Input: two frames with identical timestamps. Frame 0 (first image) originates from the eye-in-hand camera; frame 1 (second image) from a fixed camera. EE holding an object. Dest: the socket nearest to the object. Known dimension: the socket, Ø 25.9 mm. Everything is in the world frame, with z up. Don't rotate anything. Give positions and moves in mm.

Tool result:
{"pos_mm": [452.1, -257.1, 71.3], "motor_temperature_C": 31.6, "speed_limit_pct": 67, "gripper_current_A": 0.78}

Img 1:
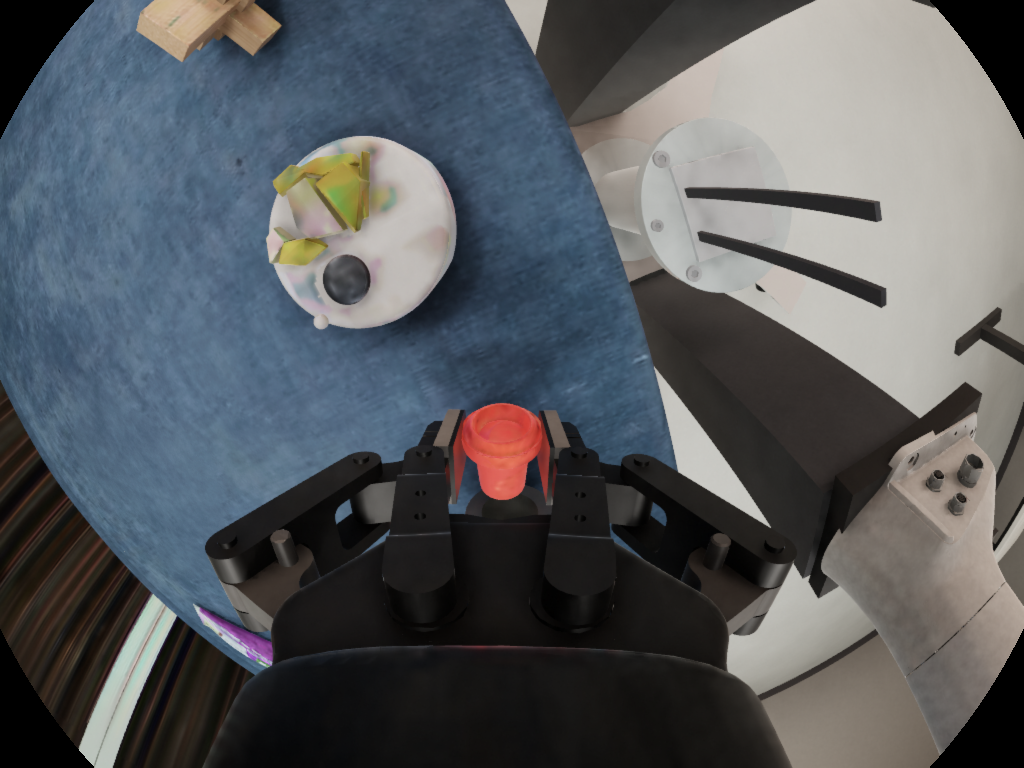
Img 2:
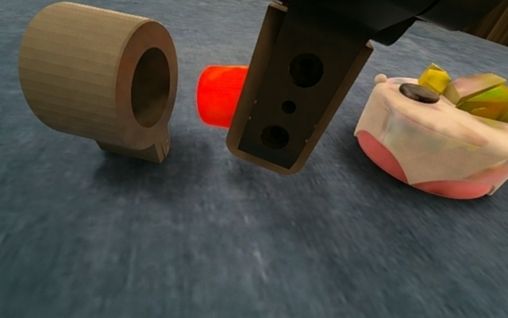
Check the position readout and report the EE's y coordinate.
-257.1

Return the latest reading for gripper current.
0.78 A

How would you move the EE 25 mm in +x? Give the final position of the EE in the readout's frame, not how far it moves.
[477.1, -257.1, 71.3]
